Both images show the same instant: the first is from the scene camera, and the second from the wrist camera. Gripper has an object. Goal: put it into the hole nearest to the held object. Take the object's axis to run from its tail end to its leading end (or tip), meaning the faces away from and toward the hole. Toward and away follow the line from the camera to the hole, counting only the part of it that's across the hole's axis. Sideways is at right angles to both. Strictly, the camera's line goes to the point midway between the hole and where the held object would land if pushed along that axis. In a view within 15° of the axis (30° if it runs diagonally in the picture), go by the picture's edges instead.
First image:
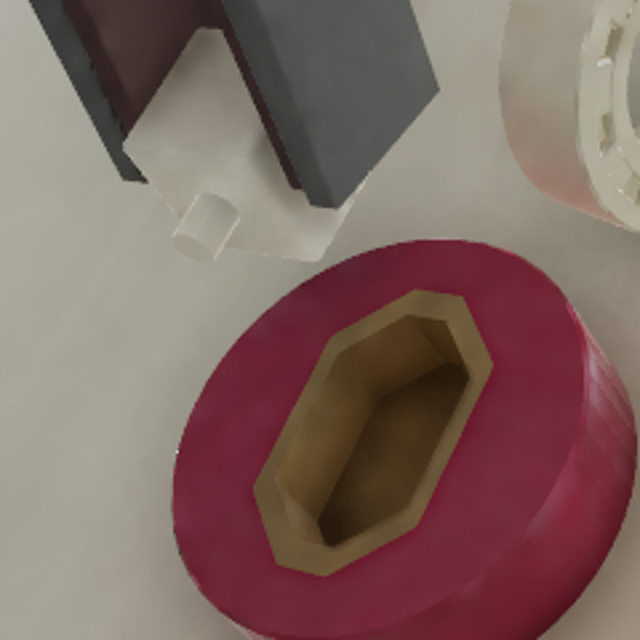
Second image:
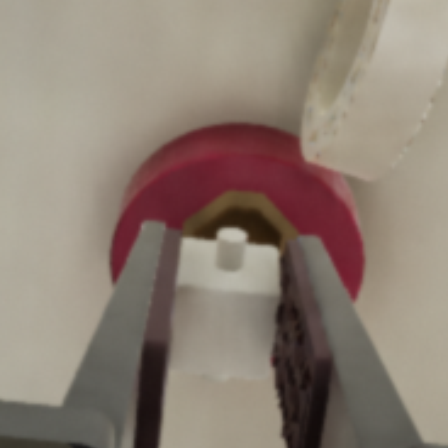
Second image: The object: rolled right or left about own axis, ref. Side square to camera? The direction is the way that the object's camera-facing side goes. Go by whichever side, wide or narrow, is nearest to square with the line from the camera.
Right
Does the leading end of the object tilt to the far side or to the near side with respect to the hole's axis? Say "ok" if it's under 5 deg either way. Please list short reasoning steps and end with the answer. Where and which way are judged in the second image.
Leading end at (224, 282)
10 mm back along its center line: (223, 312)
If it were straight, that would be at (223, 314)
The difference has a component of 2.4 px to the near side
At about 4.88 px/mm, that's 2.4 / 4.88 = 0.5 mm
Its tail end leans asin(0.5 / 10) = 3° that way, so its leading end points to the far side
Final answer: ok
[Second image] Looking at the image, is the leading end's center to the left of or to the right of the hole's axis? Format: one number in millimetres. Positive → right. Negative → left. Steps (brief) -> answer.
Leading end at (224, 282), hole at (235, 270)
Gap along the axis ≈ 25.5 mm
Pushed straight in, it lands at (226, 212)
Its miss has a component of 10.3 px left
Scale that way ≈ 4.97 px/mm
Offset = 10.3 / 4.97 = 2.1 mm
Final answer: -2.1
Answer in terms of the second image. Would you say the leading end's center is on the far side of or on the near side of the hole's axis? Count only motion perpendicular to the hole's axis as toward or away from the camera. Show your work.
The second image: leading end at (224, 282), hole at (235, 270)
The first image: leading end at (294, 194), hole at (371, 427)
Let g be the gap along the axis, d the offset away from the second image's camera, and s the offset to the right in the second image
s ≈ -2.1 mm
In the second image it looks 2.1 mm out along the axis: 0.53 g + 0.85 d + 0.01 s = 2.1
In the first image it looks 24.2 mm out along the axis: 0.68 g - 0.41 d - 0.61 s = 24.2
Solving: g = 25.6 mm, d = -13.5 mm
Final answer: Near side
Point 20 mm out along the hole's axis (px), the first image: (287, 330)
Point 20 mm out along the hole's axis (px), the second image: (234, 327)
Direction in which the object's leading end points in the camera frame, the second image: [0.09, -0.54, 0.84]
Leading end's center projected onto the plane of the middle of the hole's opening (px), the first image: (398, 324)
